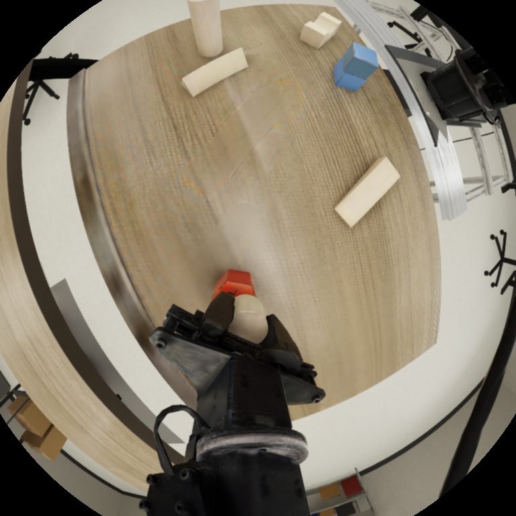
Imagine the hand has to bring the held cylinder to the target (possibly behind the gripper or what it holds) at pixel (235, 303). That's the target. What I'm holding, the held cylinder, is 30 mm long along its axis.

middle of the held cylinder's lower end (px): [245, 311]
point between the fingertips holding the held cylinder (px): [245, 315]
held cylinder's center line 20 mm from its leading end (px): [246, 323]
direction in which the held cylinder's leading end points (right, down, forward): [-0.09, -0.20, 0.98]
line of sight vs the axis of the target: 24°
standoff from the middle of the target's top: 0.0102 m
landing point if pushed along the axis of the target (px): [244, 305]
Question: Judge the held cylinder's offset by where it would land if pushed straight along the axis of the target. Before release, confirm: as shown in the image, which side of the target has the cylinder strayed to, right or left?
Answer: Right
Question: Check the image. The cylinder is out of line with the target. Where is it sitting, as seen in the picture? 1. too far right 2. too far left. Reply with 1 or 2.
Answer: 1
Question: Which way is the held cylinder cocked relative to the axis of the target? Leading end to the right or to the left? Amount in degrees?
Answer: 0°
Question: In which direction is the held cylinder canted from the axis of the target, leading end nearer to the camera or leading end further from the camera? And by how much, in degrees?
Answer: 0°
